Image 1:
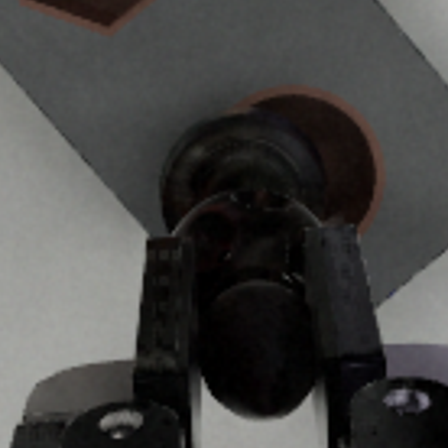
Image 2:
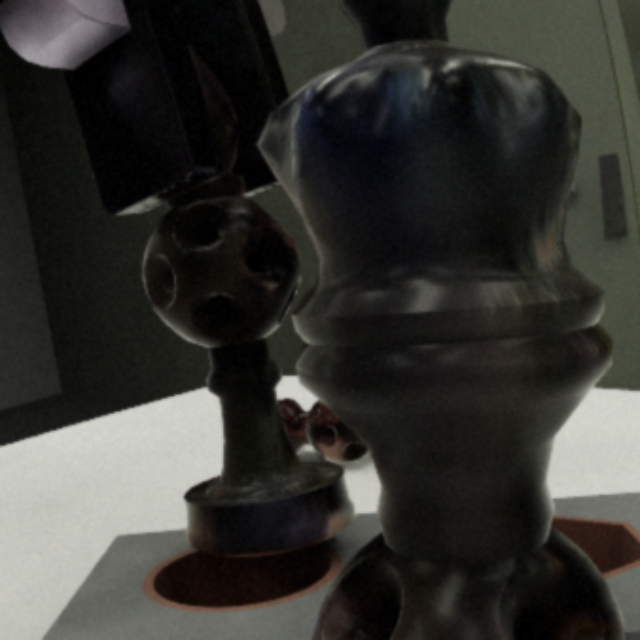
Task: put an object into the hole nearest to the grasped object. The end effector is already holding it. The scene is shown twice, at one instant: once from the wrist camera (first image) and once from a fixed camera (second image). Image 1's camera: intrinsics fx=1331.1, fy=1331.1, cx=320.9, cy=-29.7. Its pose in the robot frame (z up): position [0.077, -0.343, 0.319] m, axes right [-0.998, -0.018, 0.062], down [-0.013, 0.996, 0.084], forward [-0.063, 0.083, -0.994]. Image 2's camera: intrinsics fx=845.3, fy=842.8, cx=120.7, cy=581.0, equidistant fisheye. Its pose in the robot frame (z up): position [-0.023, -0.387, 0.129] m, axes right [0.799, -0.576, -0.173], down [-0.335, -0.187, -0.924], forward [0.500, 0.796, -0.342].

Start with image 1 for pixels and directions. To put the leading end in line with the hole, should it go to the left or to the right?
Right

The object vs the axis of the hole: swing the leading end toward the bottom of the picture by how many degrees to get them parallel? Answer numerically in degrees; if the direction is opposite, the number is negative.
+3

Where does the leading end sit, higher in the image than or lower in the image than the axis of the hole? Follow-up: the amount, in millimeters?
1 mm lower

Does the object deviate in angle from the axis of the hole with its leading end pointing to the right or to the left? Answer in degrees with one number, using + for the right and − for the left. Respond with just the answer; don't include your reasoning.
0
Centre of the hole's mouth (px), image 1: (292, 177)
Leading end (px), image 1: (243, 187)
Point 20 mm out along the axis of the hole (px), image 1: (296, 205)
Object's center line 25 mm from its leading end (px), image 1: (245, 233)
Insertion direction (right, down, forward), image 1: [-0.06, -0.08, 0.99]
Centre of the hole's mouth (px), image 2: (241, 570)
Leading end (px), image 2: (271, 530)
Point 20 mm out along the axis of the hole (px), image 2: (226, 458)
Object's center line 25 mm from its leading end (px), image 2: (247, 391)
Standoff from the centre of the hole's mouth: 4 mm
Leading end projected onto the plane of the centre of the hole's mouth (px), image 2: (274, 553)
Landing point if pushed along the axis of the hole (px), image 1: (243, 181)

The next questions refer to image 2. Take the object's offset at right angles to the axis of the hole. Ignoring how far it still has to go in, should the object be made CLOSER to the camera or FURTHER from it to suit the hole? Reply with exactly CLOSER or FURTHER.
CLOSER

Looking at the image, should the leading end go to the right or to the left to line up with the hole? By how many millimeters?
6 mm left
